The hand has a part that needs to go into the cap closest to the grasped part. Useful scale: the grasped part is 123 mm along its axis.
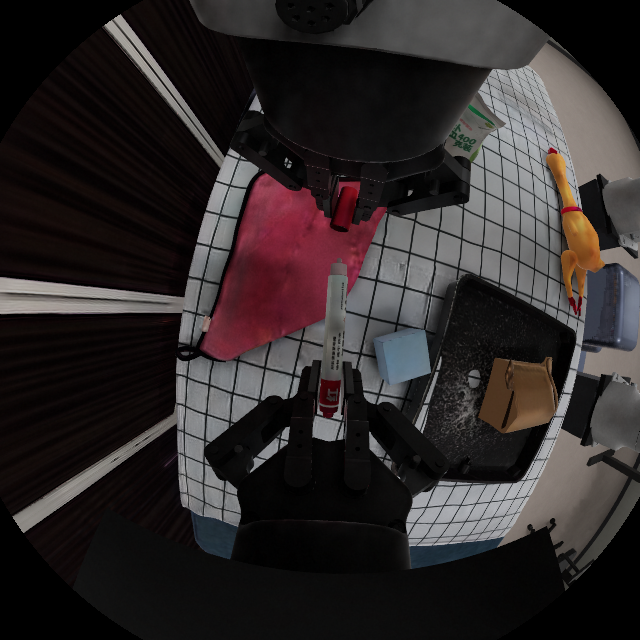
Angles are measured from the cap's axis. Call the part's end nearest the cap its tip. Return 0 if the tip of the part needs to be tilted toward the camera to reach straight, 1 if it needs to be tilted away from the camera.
0

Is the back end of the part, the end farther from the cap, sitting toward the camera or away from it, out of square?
Toward the camera

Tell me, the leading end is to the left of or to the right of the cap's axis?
Right

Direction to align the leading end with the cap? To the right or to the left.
Left

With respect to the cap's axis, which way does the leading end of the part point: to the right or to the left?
Left

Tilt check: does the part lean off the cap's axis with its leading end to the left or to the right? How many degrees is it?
10.6° left

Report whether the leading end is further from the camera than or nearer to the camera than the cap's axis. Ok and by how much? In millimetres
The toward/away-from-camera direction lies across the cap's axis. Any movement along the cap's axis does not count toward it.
Hard to tell from this view: somewhere between 2.0 mm nearer and 9.0 mm further. A closer look or another angle would help.
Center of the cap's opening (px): (339, 228)
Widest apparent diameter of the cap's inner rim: 18 px
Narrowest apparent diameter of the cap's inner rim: 5 px
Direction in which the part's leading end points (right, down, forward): [0.07, -1.00, 0.04]
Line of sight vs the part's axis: 73.4°
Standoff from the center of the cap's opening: 23.0 mm
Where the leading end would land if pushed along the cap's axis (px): (346, 230)
